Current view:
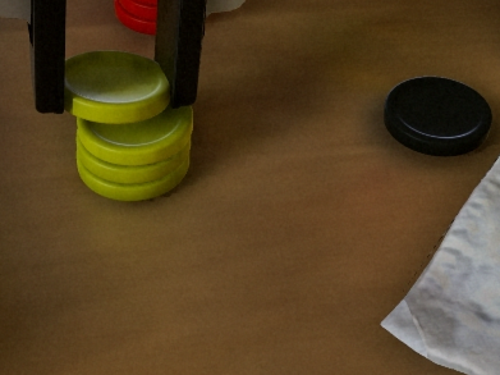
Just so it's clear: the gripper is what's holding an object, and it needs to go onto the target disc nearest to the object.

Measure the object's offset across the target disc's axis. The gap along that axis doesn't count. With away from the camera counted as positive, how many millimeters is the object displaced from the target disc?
1 mm
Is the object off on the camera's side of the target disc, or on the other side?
the other side
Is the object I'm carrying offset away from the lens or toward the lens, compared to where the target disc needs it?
It's offset away from the lens.
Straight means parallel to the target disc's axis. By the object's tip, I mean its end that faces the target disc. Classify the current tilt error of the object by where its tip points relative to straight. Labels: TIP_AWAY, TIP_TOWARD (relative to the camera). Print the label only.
TIP_TOWARD
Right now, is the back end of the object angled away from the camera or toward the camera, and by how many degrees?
Away from the camera, 9 degrees
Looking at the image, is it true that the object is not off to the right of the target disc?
Yes
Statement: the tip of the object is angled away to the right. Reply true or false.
false
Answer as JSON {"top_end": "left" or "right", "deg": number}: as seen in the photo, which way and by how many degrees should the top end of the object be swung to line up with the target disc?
{"top_end": "left", "deg": 7}
